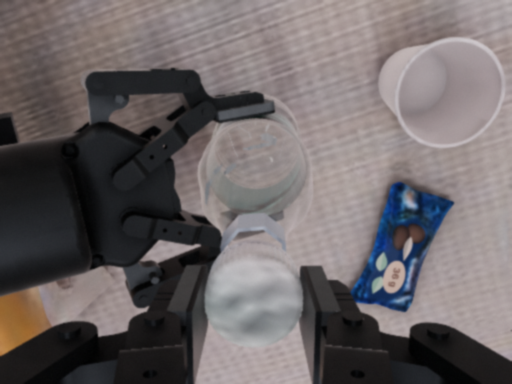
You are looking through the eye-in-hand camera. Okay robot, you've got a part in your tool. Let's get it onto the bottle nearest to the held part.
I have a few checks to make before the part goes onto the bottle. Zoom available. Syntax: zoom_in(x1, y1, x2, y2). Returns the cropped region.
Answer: zoom_in(180, 180, 340, 340)
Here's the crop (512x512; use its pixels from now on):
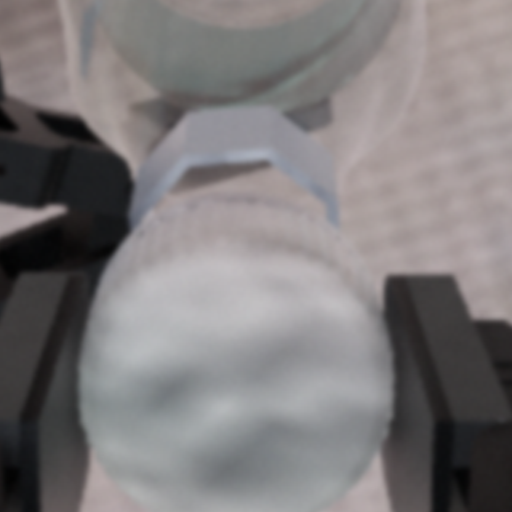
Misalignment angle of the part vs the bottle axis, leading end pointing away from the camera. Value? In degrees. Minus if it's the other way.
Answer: 8.3
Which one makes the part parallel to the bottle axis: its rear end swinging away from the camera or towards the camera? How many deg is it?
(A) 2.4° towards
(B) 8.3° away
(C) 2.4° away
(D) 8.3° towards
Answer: B
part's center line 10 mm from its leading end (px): (236, 366)
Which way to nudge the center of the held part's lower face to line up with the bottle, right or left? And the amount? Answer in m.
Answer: 0.000 m
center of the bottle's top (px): (236, 246)
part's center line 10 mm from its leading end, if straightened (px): (235, 379)
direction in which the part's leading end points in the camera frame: [0.00, -0.19, 0.98]
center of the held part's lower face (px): (236, 329)
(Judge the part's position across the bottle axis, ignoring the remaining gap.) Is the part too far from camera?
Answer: Yes
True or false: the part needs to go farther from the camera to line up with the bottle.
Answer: False
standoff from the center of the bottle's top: 0.015 m
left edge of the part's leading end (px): (91, 325)
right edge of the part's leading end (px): (381, 332)
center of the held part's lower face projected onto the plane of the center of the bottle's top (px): (238, 263)
